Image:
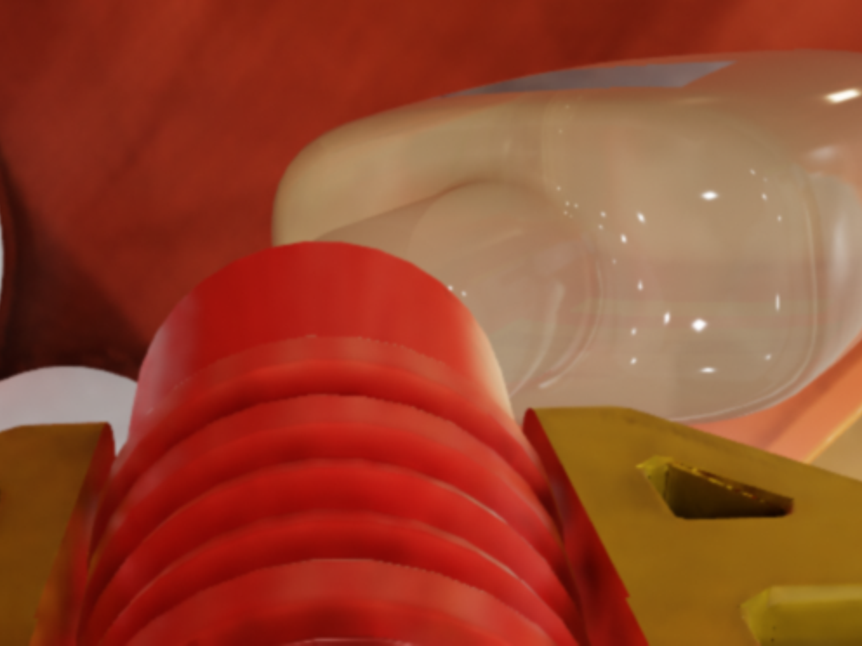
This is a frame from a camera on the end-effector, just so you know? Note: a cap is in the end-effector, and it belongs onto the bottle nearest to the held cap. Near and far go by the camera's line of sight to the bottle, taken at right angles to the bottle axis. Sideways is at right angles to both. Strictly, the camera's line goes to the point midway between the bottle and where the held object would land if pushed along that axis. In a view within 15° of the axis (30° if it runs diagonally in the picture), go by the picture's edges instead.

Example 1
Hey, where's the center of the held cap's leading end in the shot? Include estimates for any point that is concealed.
(320, 414)
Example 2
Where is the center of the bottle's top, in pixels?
(374, 342)
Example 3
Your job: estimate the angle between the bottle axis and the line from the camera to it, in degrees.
25.0
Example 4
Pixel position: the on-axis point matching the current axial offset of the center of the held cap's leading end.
(131, 465)
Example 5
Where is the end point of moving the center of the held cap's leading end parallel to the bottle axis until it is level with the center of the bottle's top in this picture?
(523, 300)
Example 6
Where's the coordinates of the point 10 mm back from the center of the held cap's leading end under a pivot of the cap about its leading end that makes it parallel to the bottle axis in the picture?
(239, 458)
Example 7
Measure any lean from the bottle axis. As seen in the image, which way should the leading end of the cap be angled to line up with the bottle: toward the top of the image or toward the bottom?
bottom
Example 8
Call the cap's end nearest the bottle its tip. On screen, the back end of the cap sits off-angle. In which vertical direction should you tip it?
Up
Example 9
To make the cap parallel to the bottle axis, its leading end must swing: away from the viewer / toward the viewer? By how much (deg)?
15.9° toward
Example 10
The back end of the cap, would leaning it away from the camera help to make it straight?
Yes
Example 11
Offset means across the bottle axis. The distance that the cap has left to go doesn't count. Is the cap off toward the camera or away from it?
toward
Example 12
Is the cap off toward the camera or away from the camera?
toward the camera
